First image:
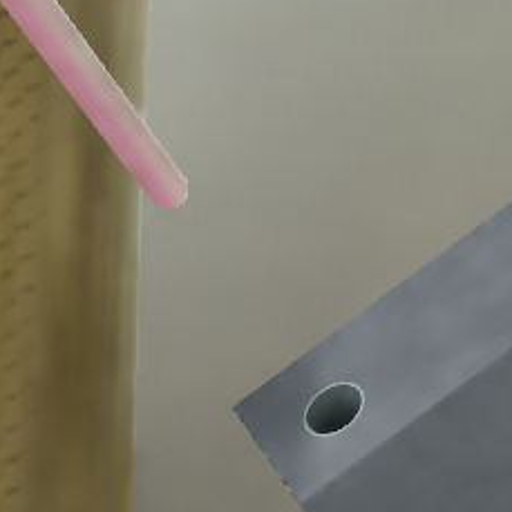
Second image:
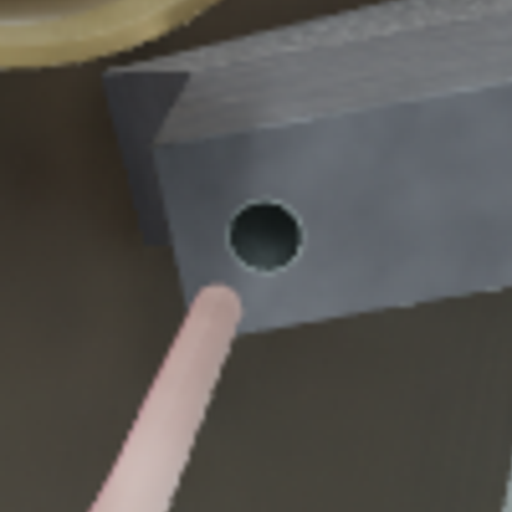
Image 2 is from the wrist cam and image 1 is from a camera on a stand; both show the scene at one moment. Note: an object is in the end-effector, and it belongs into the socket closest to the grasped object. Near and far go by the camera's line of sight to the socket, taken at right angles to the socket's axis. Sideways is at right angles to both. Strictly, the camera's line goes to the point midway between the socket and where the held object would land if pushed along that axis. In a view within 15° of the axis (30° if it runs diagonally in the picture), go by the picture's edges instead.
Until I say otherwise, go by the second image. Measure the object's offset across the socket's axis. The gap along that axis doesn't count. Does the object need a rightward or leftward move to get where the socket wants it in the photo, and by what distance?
Rightward, 1.9 mm
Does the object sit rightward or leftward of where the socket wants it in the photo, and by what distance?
Leftward, 1.9 mm
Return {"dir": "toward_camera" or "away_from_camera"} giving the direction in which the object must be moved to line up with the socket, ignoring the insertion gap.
{"dir": "away_from_camera"}
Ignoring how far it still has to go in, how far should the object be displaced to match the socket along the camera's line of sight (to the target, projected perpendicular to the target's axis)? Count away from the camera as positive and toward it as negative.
+2.7 mm
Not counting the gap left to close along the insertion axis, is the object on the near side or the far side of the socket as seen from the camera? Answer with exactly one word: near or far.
near
